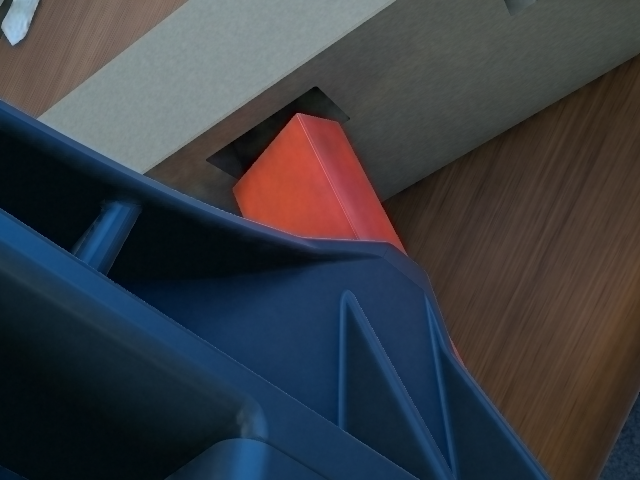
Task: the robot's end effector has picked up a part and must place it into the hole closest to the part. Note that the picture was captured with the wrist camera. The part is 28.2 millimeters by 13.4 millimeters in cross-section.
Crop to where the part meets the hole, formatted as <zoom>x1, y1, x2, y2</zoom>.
<zoom>100, 10, 390, 300</zoom>
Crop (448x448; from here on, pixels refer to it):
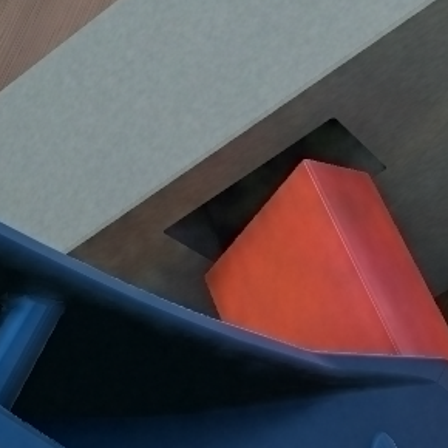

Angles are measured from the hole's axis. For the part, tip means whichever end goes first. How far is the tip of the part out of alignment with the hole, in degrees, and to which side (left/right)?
4 degrees, left

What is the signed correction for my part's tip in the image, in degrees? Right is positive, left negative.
4°

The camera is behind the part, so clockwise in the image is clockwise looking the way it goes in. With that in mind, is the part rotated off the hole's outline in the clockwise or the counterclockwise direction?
It's rotated off in the counterclockwise direction.

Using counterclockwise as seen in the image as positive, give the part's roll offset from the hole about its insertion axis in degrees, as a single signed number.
20

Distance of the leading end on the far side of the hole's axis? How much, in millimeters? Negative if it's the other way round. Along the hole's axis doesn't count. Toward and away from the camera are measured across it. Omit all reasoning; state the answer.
-0.3

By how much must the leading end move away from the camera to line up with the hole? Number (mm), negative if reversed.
0.3

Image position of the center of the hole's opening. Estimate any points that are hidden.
(276, 199)

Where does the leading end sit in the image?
(283, 224)

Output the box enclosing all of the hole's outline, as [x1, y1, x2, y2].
[161, 116, 387, 270]

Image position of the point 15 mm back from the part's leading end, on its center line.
(319, 302)

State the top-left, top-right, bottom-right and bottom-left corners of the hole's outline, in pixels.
(161, 231), (333, 116), (387, 168), (227, 270)

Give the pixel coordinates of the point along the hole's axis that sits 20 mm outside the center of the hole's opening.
(314, 303)

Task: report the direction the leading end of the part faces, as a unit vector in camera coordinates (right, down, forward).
[-0.38, -0.83, 0.42]

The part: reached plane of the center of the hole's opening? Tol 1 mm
no

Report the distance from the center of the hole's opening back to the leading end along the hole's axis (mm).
5.2

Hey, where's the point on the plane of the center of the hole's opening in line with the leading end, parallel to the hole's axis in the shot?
(274, 199)
